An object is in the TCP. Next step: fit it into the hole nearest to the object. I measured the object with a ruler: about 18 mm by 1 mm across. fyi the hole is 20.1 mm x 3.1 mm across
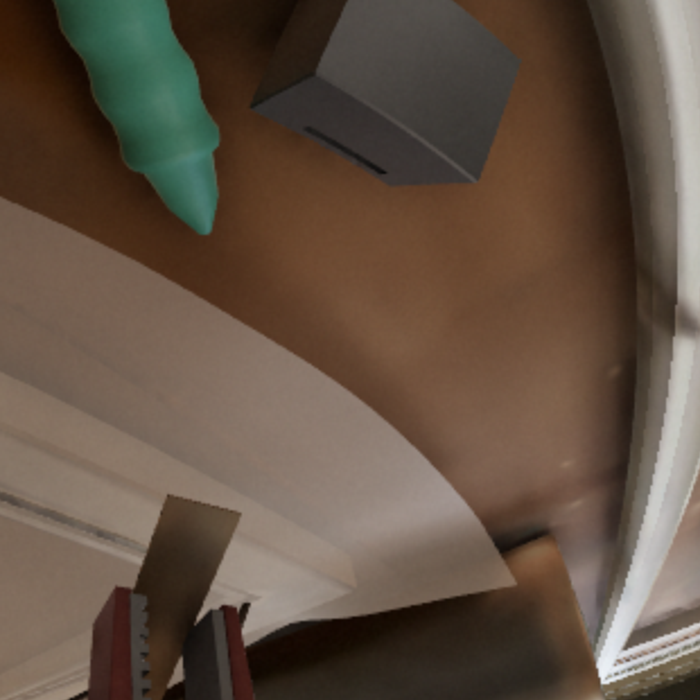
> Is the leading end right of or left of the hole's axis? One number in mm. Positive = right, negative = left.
0.2
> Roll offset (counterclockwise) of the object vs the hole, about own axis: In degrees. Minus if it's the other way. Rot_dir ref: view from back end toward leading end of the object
3
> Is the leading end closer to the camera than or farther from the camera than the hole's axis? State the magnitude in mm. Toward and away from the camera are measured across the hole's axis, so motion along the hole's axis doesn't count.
0.5 mm farther
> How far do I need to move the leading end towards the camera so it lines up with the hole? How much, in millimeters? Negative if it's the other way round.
0.5
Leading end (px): (205, 504)
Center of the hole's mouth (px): (346, 150)
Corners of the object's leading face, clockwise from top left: (167, 494), (240, 512), (241, 514), (168, 495)
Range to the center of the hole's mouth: 12.2 cm
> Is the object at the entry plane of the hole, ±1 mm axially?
No
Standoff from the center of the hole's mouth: 83.6 mm
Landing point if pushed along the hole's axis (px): (347, 151)
